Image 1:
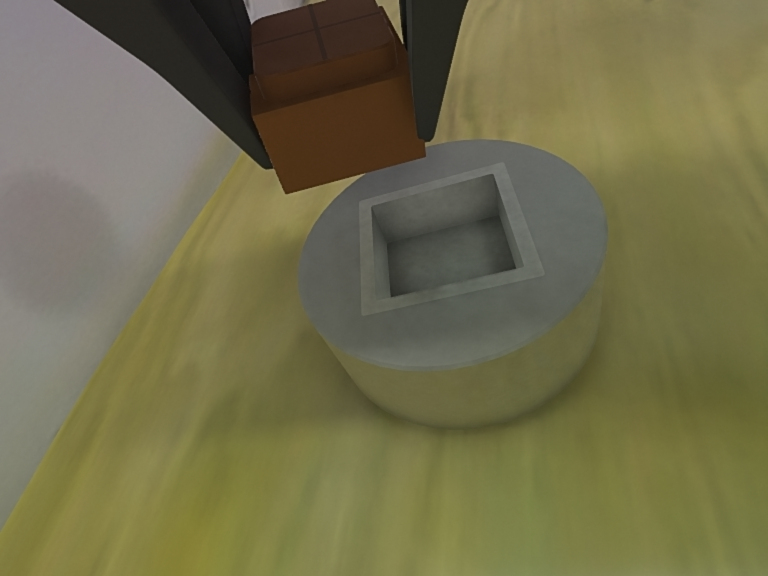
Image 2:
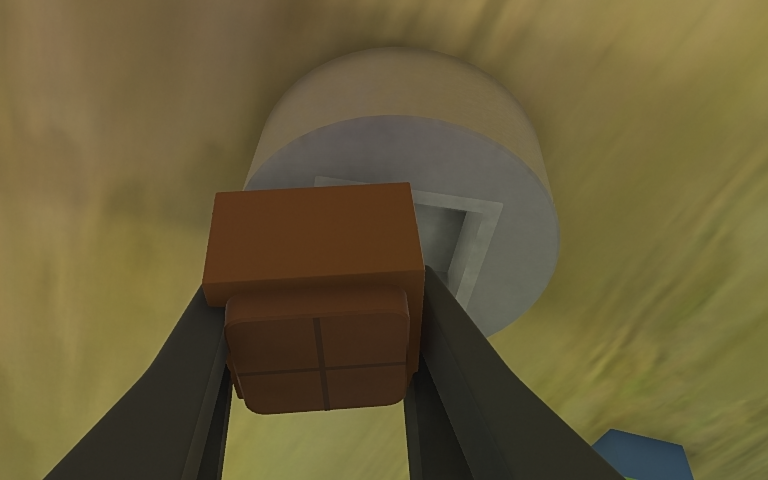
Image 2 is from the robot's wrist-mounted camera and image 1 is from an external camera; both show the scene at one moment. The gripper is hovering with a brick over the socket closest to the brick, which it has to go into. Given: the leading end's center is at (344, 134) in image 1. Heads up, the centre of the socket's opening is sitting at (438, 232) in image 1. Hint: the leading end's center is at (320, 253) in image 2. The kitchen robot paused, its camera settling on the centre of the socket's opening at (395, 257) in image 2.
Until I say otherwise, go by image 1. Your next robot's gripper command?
Tilt the brick's tail end 7° left and 4° away from the camera, pivoting on its leading end. Turn it 9° clockwise, as seen from its tail end. Shift the brick 13 mm right and 20 mm toward the camera. Then guide it straight in.
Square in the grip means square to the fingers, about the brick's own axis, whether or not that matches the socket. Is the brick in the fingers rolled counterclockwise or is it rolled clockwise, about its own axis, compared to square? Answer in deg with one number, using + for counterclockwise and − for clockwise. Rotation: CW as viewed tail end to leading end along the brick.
9
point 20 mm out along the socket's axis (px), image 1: (418, 165)
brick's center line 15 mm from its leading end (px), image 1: (328, 74)
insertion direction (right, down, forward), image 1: [0.29, 0.61, 0.74]
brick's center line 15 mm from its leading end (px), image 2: (321, 320)
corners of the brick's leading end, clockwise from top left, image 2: (214, 192), (410, 181), (405, 302), (245, 313)
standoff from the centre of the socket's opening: 21 mm
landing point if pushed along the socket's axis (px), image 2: (332, 183)
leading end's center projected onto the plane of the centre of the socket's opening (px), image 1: (371, 201)
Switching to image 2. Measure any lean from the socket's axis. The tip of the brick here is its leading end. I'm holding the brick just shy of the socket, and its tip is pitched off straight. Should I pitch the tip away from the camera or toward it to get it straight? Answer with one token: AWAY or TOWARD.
AWAY
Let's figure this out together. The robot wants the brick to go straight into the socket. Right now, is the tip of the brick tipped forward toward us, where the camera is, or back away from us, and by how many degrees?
Forward toward us, 3 degrees.
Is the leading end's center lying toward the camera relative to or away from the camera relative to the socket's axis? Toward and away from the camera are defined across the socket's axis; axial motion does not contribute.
toward
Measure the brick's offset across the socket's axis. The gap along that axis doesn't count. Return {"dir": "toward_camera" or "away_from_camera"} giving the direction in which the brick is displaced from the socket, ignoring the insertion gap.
{"dir": "toward_camera"}
